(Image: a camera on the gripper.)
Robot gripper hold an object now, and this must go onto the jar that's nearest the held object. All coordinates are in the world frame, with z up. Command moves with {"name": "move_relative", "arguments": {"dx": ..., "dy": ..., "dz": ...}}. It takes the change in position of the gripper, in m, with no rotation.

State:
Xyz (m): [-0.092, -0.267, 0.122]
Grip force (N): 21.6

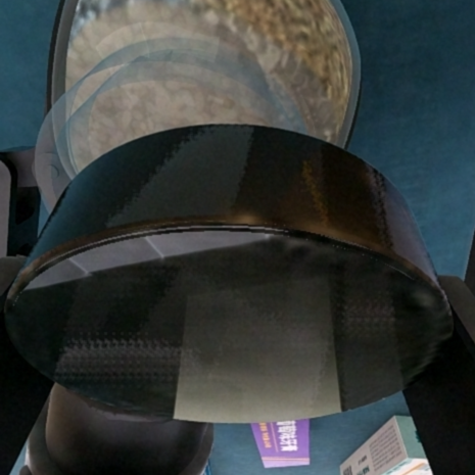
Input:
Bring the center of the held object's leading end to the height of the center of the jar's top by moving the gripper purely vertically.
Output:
{"name": "move_relative", "arguments": {"dx": 0.000, "dy": 0.000, "dz": -0.018}}
